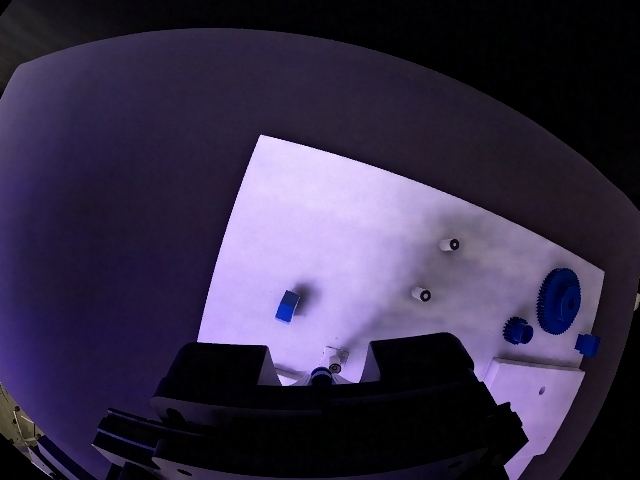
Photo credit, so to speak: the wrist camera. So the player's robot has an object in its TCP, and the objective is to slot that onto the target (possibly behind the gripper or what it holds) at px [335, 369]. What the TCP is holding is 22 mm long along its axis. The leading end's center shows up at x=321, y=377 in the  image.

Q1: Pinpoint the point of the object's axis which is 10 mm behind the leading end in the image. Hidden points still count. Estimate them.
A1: x=322, y=382
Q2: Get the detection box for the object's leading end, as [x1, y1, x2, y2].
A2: [310, 366, 333, 387]
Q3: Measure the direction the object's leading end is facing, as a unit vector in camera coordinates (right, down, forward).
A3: [-0.02, 0.18, 0.98]
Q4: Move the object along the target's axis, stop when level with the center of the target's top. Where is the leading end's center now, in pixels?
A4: x=321, y=372
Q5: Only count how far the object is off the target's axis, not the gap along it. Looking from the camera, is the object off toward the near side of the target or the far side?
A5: Far side
